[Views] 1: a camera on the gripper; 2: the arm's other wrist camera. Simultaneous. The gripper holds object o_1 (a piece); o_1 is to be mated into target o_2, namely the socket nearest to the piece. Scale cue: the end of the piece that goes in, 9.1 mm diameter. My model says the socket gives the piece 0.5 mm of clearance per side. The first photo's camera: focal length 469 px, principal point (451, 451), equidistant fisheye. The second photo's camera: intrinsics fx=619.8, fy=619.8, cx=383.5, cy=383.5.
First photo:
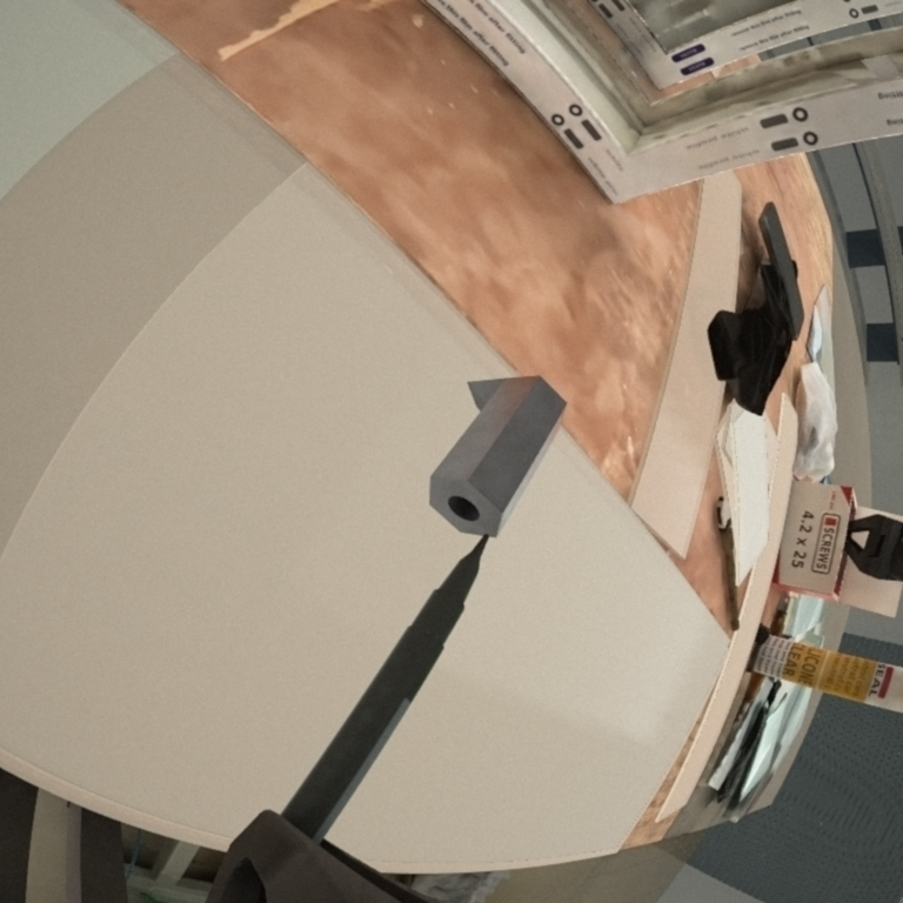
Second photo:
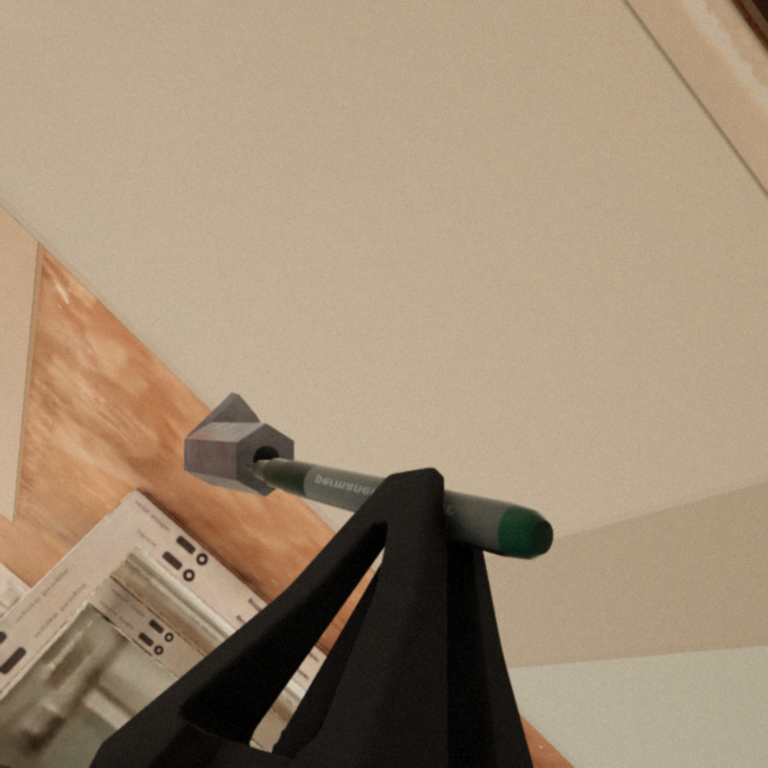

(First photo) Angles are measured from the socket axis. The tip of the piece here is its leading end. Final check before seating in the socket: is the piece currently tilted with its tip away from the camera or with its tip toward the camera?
It is tilted with its tip 2° away from the camera.
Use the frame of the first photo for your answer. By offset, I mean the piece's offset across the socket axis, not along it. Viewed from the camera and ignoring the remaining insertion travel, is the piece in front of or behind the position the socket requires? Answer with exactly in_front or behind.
in_front
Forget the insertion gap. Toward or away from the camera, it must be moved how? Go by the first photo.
Away from the camera
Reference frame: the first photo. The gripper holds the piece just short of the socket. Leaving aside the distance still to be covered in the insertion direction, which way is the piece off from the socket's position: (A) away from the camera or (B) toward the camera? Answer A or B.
B
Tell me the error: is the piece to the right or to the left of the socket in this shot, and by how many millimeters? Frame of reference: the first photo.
To the right, 9.4 millimeters
